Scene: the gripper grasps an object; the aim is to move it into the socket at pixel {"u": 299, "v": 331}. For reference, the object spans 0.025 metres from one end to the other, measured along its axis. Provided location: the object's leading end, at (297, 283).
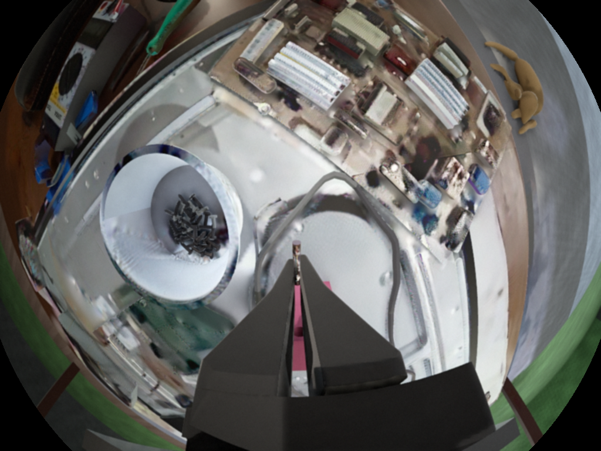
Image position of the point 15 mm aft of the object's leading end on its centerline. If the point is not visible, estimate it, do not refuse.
(296, 260)
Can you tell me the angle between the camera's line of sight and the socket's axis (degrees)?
47
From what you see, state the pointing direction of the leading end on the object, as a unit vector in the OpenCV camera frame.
[0.03, 0.91, 0.42]
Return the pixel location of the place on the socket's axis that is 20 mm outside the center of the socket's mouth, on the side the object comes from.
(298, 304)
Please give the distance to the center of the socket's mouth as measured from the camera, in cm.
13.2 cm
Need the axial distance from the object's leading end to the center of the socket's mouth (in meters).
0.029
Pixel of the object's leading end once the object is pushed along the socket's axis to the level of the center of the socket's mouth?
(299, 322)
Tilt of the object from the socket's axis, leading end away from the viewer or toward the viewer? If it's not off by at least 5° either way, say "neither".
Away
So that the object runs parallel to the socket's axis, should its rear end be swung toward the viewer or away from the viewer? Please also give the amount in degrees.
9° away
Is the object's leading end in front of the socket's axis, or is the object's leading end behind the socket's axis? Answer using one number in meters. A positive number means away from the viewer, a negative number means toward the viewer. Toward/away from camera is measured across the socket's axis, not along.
+0.008
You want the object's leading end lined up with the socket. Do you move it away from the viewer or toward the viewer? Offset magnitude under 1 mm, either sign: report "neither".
Toward
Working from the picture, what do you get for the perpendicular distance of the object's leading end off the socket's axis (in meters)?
0.008
